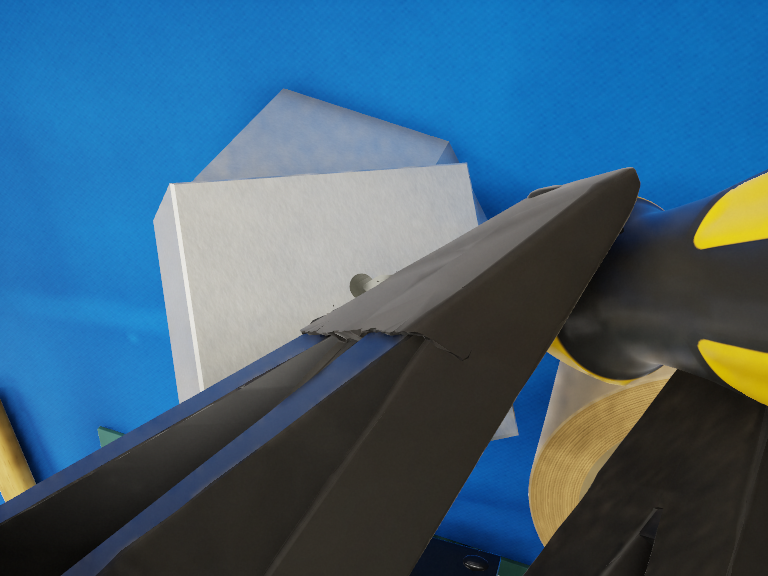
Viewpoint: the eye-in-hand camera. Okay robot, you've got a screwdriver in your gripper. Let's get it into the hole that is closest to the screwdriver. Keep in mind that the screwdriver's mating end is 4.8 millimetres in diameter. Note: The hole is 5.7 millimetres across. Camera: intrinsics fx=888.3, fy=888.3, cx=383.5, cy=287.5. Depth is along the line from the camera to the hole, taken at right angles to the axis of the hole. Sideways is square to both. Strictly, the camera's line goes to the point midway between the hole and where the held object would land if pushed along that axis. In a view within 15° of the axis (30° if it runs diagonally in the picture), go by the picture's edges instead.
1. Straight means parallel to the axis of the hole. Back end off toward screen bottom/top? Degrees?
Toward screen bottom, 10°
